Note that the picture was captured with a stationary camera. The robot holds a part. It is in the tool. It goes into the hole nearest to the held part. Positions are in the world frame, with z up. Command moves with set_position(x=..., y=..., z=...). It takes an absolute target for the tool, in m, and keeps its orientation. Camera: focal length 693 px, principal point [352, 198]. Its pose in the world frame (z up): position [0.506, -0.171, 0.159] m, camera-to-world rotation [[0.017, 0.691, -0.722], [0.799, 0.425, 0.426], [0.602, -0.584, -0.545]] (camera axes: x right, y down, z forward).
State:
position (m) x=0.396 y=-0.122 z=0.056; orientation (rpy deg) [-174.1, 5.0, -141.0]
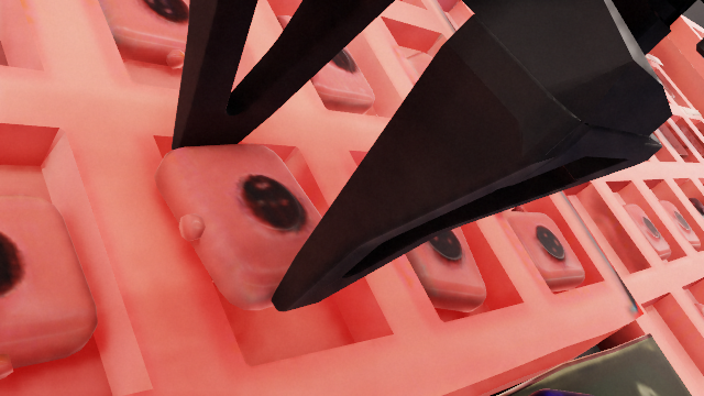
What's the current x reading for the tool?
0.396
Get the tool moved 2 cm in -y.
set_position(x=0.396, y=-0.142, z=0.056)
